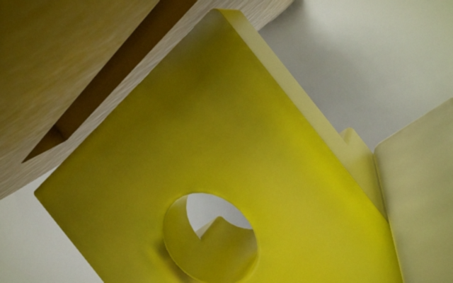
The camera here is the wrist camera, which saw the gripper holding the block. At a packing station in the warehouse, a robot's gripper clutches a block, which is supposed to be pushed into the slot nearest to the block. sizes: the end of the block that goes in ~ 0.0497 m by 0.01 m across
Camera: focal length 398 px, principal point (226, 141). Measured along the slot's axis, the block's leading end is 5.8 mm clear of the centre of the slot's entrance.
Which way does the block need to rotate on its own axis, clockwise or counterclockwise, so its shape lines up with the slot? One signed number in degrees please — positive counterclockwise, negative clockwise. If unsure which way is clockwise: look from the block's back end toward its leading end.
9
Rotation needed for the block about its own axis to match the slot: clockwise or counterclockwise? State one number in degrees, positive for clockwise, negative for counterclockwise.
-9
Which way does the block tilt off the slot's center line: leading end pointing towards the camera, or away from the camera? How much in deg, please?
4° away
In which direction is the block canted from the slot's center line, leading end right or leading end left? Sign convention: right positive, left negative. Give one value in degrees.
-1
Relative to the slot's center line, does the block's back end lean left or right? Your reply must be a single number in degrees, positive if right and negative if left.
1
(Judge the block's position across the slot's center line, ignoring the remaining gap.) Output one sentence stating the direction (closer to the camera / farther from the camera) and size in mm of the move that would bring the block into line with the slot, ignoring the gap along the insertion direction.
Move it 2.6 mm farther from the camera.
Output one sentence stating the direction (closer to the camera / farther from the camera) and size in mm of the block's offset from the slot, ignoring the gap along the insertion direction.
The block is 2.6 mm closer to the camera.
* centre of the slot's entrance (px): (103, 85)
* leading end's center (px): (124, 109)
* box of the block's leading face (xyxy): [30, 4, 238, 194]
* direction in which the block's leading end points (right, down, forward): [-0.62, -0.78, 0.00]
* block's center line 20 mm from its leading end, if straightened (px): (196, 202)
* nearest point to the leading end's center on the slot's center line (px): (124, 112)
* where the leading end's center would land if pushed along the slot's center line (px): (103, 81)
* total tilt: 4°
